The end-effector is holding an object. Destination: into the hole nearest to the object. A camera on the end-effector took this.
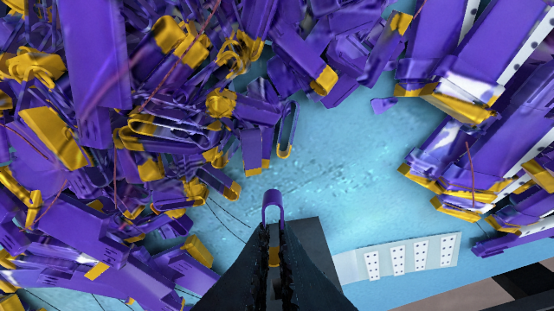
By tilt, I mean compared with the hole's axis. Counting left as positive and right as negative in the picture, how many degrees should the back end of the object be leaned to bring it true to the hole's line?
10°
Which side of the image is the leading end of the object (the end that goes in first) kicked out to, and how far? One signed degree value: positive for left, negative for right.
10°
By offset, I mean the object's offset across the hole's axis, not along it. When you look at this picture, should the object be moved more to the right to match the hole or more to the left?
left
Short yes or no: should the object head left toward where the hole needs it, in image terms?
Yes
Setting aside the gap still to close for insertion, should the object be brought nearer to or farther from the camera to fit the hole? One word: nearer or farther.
farther
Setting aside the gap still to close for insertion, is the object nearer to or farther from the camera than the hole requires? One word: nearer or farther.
nearer
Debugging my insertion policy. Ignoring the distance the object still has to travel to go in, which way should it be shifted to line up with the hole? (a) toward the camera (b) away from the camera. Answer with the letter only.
b
